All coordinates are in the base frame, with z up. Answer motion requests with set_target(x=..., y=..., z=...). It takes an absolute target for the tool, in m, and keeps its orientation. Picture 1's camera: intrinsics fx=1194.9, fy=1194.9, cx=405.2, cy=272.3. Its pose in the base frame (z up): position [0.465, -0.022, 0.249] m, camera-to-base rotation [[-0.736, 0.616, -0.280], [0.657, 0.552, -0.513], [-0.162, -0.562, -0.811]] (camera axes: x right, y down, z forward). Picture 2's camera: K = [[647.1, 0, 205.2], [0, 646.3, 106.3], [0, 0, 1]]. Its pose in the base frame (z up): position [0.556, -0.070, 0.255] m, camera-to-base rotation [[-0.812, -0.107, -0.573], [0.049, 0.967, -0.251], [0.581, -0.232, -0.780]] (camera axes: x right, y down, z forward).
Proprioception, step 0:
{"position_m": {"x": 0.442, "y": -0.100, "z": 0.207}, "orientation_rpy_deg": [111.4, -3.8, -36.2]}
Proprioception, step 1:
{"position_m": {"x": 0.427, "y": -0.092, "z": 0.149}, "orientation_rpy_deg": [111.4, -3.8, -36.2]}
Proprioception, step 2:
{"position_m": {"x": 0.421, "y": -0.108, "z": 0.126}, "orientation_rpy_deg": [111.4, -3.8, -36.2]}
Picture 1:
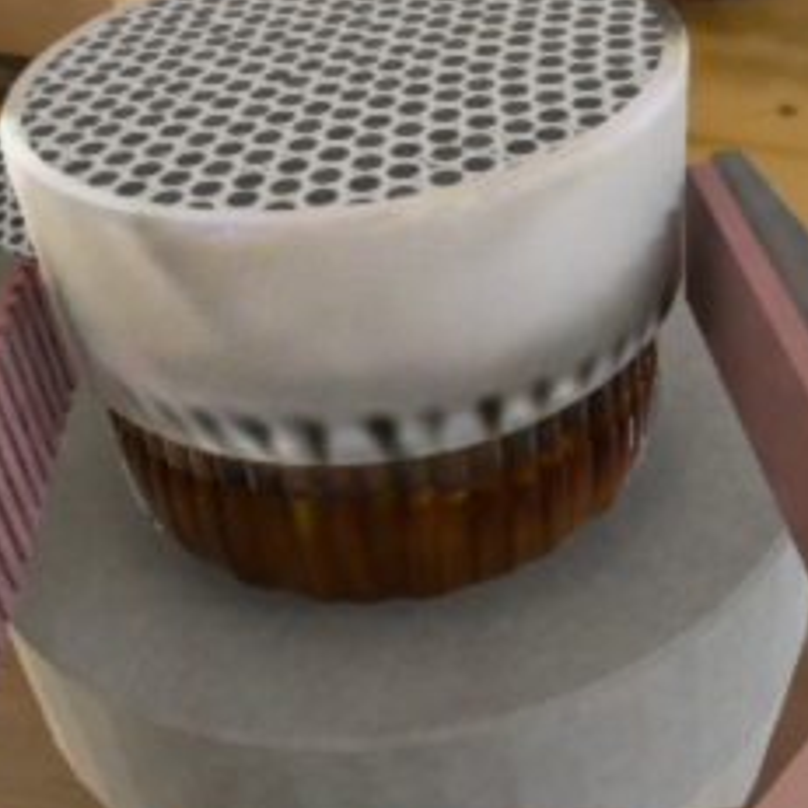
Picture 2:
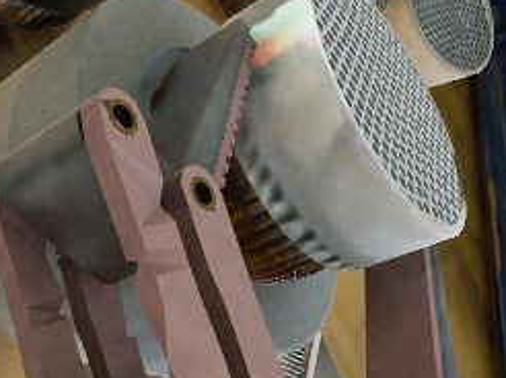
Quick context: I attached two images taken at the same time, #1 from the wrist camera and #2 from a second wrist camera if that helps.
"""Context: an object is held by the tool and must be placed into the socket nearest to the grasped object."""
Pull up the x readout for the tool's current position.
0.421 m
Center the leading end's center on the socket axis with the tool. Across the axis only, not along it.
set_target(x=0.417, y=-0.114, z=0.123)
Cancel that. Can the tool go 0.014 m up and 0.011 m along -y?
set_target(x=0.421, y=-0.119, z=0.140)
